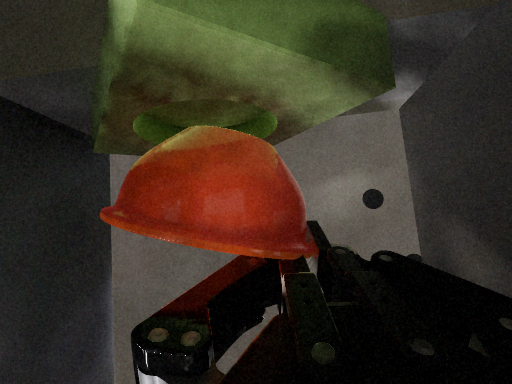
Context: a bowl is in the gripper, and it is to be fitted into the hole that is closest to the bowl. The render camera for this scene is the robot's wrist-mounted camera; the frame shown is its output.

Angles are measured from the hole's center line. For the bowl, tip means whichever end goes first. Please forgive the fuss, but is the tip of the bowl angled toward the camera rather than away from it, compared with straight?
Yes
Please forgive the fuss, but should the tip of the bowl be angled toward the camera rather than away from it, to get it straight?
No
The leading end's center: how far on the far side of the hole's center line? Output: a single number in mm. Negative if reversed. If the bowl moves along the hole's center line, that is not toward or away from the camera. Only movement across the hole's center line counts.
-8
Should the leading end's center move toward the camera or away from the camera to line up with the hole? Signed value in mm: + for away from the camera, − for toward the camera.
+8
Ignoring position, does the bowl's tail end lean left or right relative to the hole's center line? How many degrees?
15.3 degrees left
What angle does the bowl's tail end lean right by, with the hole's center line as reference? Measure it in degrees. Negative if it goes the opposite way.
-15.3
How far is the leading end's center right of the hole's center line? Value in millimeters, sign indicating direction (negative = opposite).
+12
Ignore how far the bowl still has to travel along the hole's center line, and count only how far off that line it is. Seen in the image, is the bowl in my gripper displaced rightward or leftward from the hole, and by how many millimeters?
Rightward, 12 mm
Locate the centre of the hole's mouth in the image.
[208, 130]
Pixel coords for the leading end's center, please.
[230, 140]
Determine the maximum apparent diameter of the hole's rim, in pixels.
144
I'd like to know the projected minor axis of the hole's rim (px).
50
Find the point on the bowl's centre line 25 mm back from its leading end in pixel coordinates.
[221, 184]
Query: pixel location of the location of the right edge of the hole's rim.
[276, 127]
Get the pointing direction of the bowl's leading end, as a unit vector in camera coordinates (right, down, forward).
[0.19, -0.98, 0.07]
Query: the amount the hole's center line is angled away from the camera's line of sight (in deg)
70.3
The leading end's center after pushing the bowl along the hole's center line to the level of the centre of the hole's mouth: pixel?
[229, 124]
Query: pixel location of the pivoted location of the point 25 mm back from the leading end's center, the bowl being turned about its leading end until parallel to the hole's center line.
[234, 185]
